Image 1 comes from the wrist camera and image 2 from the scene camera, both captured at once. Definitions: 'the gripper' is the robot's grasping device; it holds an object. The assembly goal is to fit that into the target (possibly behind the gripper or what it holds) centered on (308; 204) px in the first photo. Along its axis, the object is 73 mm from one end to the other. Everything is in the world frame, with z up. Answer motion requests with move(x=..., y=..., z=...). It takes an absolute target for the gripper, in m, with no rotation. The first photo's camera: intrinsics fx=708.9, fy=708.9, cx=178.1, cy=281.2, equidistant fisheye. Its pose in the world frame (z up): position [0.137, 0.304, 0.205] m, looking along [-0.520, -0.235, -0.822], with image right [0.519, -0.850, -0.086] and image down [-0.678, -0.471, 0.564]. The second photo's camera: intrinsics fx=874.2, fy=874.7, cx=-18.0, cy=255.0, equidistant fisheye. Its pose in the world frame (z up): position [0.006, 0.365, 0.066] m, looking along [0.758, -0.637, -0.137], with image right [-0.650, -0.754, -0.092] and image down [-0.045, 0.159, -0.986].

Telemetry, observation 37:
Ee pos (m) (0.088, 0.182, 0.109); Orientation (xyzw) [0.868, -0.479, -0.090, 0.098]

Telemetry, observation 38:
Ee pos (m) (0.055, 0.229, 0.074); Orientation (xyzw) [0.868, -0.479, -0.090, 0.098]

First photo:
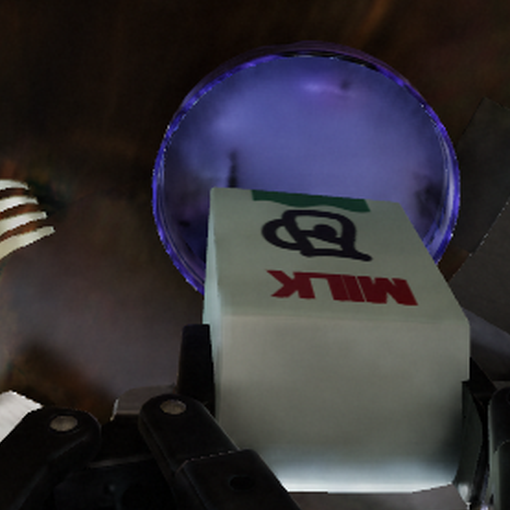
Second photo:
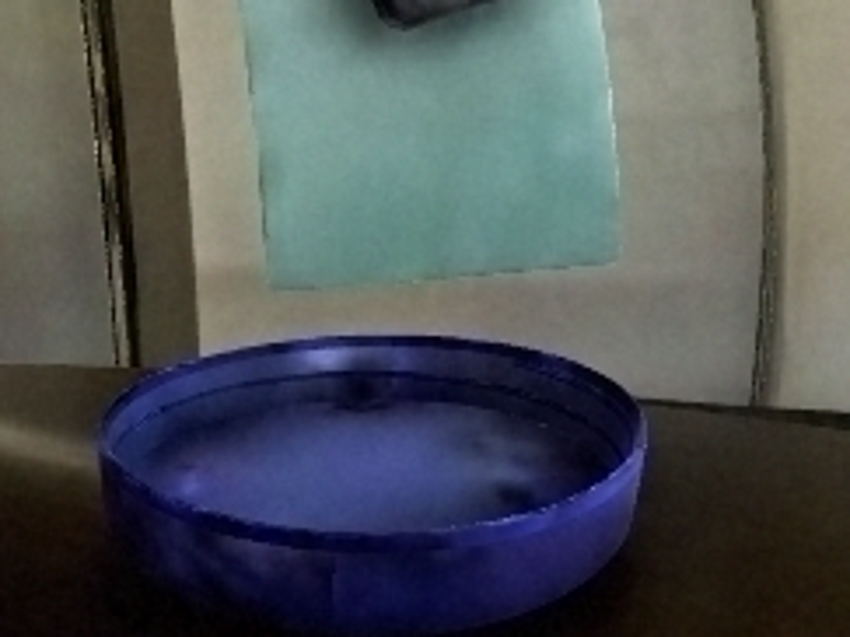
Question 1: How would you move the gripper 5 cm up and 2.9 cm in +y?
move(x=0.055, y=0.258, z=0.124)

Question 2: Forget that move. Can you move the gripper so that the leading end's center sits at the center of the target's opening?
move(x=0.064, y=0.230, z=0.048)

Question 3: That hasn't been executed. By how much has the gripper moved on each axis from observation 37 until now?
(-0.033, 0.047, -0.035)
